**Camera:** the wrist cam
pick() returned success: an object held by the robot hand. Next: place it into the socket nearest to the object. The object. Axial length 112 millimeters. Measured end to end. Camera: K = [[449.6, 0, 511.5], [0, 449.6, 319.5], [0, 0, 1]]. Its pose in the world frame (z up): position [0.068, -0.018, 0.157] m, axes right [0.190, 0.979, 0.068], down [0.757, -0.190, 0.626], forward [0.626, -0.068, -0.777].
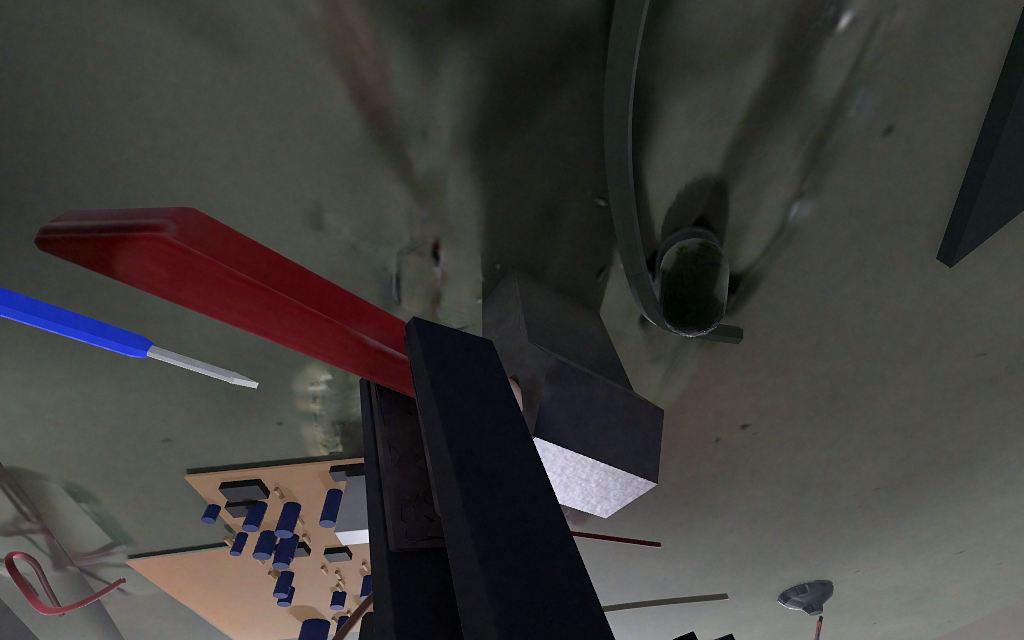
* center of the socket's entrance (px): [504, 402]
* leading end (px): [516, 407]
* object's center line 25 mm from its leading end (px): [442, 374]
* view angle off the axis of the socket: 63°
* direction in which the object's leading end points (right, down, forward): [0.81, 0.43, 0.40]
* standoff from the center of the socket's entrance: 0.3 mm
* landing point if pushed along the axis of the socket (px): [517, 407]

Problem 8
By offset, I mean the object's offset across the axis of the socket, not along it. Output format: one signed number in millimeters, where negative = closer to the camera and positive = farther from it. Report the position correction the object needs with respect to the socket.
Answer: 9.0

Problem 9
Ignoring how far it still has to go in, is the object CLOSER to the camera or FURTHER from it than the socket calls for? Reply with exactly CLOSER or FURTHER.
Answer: CLOSER

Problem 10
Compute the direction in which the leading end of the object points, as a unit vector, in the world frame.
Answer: [0.73, 0.68, 0.01]

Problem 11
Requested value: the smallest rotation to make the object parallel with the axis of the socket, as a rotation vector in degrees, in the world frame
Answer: [-1, 1, 1]
